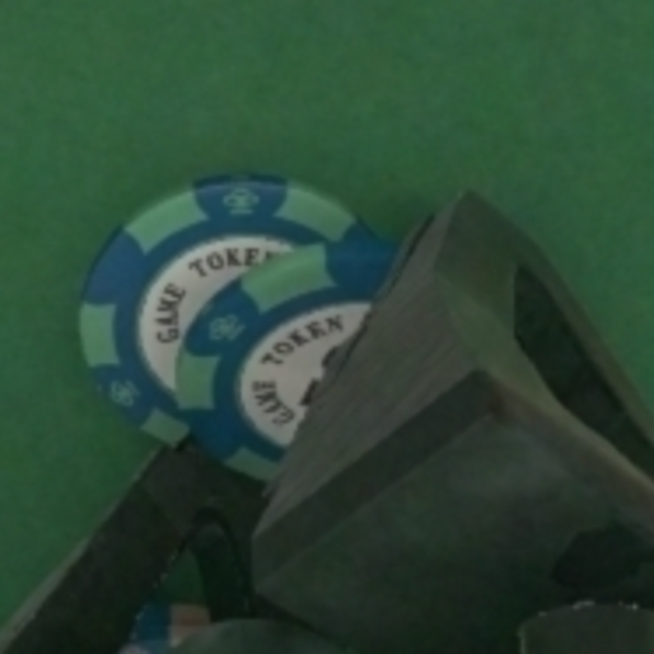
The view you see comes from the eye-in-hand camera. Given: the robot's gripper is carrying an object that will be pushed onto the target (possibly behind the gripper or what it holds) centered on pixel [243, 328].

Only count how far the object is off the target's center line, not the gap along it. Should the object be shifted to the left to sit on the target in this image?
Yes

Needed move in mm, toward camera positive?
-1.1 mm

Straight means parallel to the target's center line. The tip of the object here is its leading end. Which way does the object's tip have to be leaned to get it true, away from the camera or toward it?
Away

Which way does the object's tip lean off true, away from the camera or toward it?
Toward

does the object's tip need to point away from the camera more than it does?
yes
